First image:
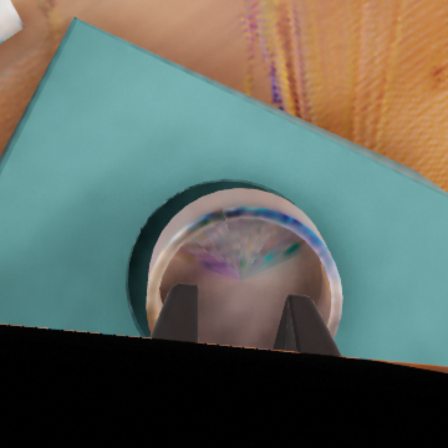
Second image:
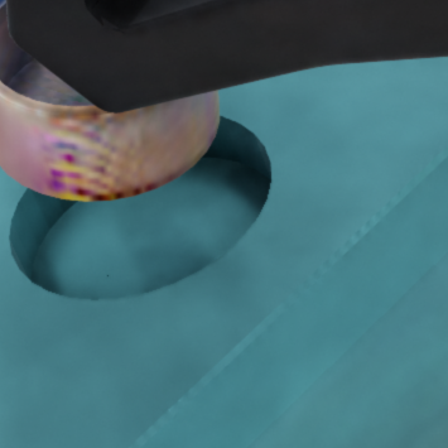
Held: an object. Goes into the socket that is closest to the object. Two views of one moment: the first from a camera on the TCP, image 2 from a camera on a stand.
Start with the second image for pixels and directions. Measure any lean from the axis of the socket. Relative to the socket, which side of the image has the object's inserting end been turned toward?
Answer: Left
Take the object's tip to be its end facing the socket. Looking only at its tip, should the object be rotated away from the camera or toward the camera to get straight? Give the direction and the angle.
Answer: Toward the camera, 8°
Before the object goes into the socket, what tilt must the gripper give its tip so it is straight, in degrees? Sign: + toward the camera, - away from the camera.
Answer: +8°
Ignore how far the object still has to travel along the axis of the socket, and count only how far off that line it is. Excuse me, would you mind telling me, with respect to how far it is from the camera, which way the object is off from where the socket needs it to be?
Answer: Too far from the camera
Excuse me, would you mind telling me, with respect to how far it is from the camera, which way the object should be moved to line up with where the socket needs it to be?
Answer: Nearer the camera
